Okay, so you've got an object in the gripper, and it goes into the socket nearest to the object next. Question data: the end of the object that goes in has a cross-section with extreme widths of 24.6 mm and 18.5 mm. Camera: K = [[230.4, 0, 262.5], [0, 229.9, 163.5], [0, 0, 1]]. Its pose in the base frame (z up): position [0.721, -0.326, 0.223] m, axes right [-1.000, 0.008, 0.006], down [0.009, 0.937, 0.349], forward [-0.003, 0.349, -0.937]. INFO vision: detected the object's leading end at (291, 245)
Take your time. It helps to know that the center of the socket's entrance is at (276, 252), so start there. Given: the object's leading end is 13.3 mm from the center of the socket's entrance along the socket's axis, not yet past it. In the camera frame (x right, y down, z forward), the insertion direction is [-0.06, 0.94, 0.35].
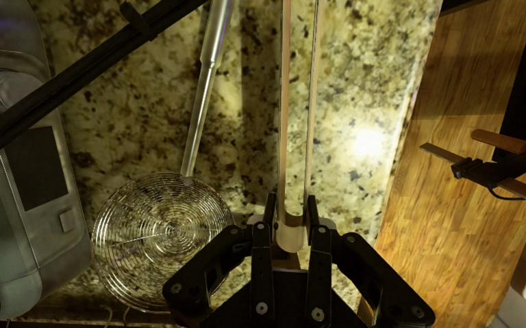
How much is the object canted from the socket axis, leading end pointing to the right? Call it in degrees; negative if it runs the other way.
4

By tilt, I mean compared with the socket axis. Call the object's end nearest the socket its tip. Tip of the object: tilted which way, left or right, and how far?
4° to the right

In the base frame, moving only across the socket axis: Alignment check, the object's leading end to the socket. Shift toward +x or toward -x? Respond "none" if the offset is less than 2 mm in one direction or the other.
+x

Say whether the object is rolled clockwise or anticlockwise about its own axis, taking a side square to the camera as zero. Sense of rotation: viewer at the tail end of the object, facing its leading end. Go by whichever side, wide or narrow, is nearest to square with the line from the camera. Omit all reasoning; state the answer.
clockwise

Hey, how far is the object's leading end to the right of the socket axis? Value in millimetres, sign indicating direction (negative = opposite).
13

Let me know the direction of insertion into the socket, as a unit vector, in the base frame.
[0.07, 1.00, 0.00]

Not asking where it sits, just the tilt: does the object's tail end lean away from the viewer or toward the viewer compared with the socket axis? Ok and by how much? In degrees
0°

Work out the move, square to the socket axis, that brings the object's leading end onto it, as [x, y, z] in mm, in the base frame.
[12.2, -0.8, -6.0]

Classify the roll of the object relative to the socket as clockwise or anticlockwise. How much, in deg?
20° clockwise

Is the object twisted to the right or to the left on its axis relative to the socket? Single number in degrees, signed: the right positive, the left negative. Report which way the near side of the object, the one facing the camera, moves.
-20

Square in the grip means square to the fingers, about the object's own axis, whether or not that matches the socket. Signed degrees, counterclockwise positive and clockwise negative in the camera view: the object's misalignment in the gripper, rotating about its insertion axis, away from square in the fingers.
-12°
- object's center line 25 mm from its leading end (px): (292, 222)
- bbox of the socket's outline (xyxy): [262, 244, 291, 260]
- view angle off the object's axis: 51°
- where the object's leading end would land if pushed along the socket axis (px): (289, 257)
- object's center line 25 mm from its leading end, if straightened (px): (294, 222)
